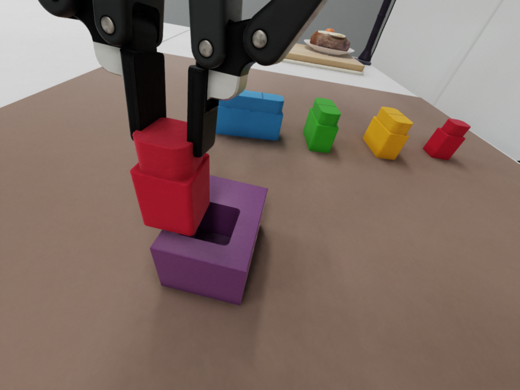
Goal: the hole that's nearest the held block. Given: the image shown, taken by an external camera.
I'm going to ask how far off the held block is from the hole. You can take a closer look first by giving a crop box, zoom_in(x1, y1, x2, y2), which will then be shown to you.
zoom_in(60, 70, 270, 280)
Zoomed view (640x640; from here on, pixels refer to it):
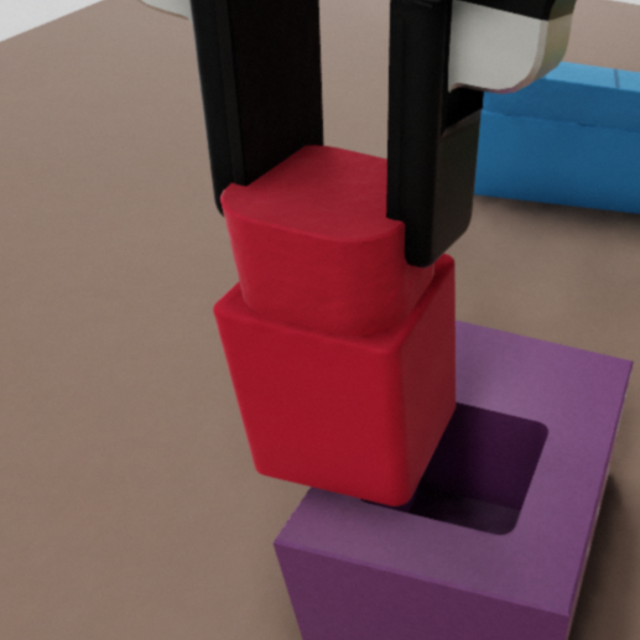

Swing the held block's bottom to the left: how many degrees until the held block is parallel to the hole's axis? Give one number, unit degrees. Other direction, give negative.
-1

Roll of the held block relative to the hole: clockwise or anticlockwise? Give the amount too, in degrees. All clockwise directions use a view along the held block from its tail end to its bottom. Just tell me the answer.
anticlockwise, 1 degree

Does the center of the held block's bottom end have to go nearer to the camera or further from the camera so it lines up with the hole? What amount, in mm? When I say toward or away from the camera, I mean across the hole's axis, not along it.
nearer, 7.5 mm

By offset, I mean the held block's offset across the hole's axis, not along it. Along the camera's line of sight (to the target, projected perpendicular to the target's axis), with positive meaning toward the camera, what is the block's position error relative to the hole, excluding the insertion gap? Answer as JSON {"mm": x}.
{"mm": -7.5}

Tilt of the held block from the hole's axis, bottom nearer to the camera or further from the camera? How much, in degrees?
further, 1 degree

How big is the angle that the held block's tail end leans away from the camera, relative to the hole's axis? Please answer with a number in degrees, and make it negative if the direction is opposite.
-1

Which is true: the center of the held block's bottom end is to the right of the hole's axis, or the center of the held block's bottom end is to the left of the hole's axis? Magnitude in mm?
left, 18.8 mm

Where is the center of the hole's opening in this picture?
(459, 459)

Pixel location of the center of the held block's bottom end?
(362, 434)

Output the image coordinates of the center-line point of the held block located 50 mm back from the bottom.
(336, 218)

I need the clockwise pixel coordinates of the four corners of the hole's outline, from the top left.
(416, 392), (551, 424), (511, 538), (351, 499)

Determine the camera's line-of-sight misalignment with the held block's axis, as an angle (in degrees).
43 degrees

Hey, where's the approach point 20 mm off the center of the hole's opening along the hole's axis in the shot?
(459, 388)

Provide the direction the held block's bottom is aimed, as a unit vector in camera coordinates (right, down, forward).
[-0.16, 0.73, 0.66]

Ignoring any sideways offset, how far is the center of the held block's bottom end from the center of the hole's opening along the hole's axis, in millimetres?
1.7 mm

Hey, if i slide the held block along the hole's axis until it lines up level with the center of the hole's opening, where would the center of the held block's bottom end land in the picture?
(363, 440)

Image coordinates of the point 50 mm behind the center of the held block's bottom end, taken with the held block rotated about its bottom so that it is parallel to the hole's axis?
(332, 216)
